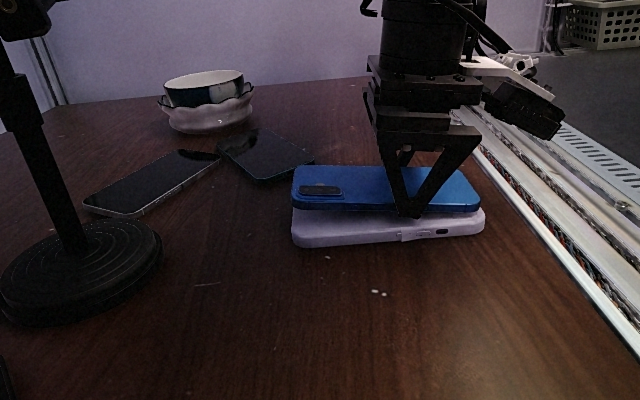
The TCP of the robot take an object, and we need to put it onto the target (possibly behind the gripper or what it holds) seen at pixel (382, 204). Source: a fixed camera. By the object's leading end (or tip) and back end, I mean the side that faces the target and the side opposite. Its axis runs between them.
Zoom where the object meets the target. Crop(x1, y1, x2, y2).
crop(260, 60, 580, 380)
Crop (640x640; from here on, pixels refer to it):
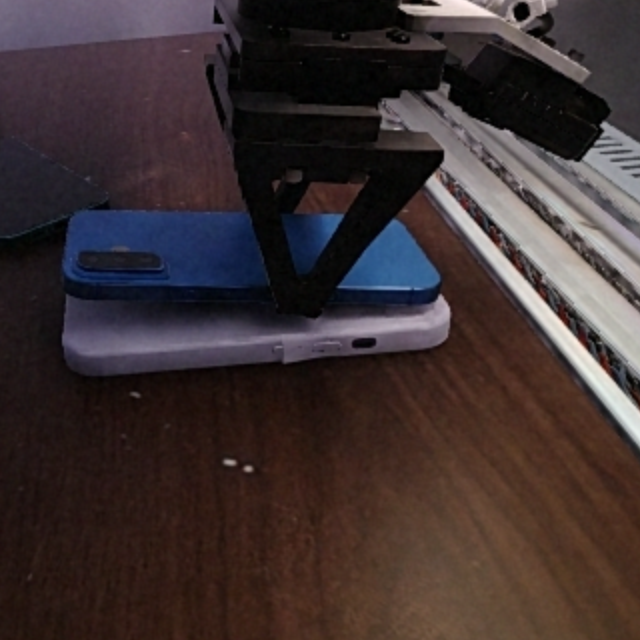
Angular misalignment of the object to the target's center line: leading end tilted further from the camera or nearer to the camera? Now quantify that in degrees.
Nearer, 1.5°
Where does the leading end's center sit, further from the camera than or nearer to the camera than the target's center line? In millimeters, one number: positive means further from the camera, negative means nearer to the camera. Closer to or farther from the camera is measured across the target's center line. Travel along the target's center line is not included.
+5.1
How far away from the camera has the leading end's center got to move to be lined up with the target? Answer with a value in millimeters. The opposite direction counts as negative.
-5.1
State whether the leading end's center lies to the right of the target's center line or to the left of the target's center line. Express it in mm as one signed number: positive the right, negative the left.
-1.1
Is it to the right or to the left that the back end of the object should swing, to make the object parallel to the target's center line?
Left
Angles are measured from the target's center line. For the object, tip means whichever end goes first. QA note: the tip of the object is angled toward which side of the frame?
Left
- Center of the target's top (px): (245, 289)
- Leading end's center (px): (242, 262)
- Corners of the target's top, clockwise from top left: (69, 264), (401, 235), (462, 321), (60, 355)
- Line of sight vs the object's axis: 64.0°
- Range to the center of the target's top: 35.4 cm
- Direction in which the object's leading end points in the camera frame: [-0.01, 0.89, 0.46]
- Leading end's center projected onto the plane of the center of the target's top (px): (242, 284)
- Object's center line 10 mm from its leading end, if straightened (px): (241, 240)
